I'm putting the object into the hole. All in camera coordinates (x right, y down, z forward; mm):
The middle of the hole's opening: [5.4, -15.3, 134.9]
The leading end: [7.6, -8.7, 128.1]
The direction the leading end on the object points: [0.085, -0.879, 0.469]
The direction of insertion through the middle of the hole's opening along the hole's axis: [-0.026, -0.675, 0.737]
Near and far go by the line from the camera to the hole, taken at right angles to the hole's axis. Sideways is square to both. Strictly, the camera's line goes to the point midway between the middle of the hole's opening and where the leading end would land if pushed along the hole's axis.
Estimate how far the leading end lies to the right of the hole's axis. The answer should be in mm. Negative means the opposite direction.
2
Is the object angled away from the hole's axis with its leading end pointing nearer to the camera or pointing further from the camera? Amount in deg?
Nearer, 18.6 degrees
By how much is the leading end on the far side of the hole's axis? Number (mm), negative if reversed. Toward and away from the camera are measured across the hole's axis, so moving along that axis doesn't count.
0
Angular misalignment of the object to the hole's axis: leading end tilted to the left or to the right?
Right
